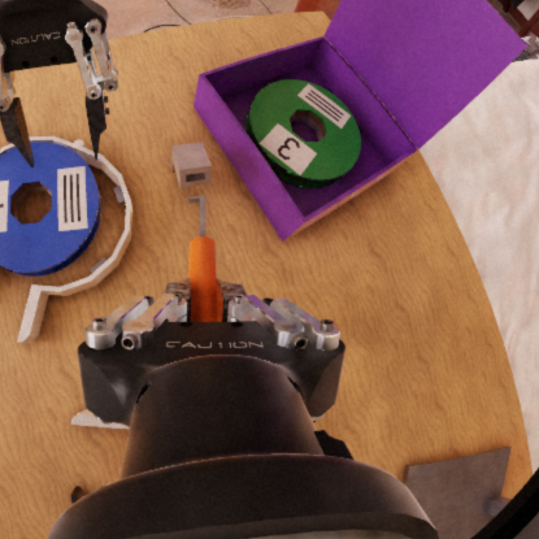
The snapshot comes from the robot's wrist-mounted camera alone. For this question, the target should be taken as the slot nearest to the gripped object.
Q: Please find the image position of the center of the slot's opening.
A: [195, 177]
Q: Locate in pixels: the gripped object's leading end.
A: [196, 198]
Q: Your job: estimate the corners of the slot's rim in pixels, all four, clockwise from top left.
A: [185, 174], [205, 172], [205, 179], [186, 182]
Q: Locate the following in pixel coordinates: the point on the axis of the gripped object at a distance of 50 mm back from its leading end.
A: [195, 245]
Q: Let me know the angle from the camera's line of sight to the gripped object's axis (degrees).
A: 40°
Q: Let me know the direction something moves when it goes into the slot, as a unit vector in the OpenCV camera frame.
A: [-0.22, -0.64, 0.74]
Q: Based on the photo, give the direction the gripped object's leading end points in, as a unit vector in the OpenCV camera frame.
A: [0.00, -0.65, 0.76]
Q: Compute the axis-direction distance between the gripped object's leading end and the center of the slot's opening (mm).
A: 25.4 mm
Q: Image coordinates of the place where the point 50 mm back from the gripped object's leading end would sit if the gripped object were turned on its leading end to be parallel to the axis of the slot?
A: [211, 244]
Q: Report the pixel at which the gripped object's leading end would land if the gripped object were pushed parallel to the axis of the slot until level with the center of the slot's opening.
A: [190, 179]
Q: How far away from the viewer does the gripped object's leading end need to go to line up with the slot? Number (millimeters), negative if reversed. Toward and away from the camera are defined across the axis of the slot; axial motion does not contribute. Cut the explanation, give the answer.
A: -0.3
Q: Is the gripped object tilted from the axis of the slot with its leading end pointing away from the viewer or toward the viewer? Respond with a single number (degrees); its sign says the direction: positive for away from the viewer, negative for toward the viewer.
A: 4
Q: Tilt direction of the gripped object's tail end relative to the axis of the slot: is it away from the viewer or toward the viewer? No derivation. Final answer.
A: toward
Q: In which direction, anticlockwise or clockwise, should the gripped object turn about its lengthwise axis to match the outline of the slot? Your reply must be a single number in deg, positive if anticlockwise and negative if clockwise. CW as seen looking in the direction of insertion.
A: -7
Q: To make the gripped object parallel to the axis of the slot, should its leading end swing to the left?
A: yes
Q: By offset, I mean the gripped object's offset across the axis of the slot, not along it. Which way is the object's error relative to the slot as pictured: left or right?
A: Left
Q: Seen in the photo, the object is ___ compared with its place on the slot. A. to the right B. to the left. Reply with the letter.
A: B
